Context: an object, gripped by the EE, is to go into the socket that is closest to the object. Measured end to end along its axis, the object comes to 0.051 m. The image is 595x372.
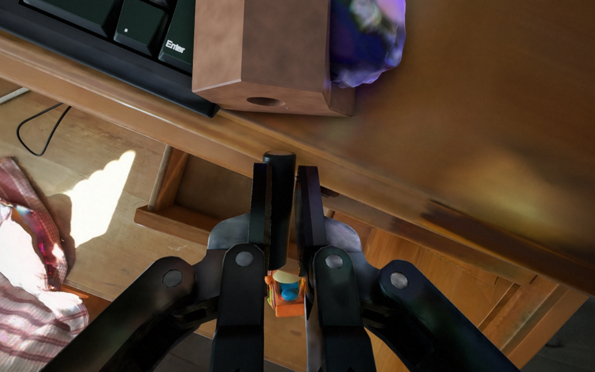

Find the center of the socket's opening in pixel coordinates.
(266, 101)
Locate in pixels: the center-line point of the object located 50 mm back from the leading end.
(274, 265)
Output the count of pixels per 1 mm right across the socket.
2.6
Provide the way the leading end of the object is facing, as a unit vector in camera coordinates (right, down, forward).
[0.06, -0.96, -0.26]
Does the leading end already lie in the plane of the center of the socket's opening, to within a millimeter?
No
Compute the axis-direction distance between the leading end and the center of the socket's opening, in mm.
19 mm
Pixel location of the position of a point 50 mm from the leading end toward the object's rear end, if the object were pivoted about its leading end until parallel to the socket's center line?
(273, 276)
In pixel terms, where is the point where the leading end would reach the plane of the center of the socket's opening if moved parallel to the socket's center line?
(282, 104)
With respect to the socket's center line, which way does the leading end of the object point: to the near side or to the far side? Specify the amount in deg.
Near side, 14°
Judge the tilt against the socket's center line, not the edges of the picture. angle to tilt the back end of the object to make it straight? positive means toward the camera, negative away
+14°
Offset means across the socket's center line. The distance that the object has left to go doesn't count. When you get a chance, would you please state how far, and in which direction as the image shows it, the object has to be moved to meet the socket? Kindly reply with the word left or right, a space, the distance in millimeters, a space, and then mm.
left 7 mm
